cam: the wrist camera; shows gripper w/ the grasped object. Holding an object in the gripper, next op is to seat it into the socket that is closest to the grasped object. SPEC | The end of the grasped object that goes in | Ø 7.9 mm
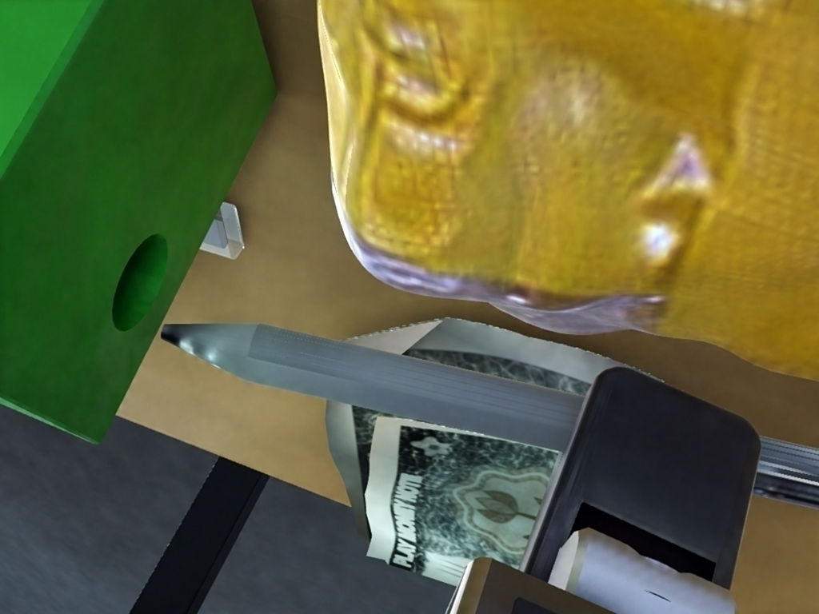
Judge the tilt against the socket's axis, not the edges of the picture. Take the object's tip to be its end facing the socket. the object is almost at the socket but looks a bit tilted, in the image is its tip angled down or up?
its tip is angled down.
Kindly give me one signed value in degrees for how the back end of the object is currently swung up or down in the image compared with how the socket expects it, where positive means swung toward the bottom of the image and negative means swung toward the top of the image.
-10°
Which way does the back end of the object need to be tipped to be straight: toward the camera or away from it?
The back end needs to be tipped toward the camera.
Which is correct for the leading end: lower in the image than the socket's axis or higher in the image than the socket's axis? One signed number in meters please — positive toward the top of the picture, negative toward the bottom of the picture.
-0.0047
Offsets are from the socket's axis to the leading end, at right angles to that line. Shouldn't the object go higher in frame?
Yes
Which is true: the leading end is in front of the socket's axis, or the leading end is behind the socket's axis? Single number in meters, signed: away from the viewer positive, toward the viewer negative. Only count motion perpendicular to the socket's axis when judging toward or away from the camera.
-0.0002
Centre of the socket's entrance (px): (141, 283)
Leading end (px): (163, 331)
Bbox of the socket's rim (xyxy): [112, 233, 167, 331]
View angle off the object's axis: 76 deg
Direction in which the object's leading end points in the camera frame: [-0.98, -0.21, 0.00]
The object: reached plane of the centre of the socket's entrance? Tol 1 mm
No
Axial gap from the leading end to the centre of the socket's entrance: 0.0054 m
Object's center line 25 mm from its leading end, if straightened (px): (340, 404)
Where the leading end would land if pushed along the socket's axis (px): (125, 316)
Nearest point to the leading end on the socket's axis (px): (178, 298)
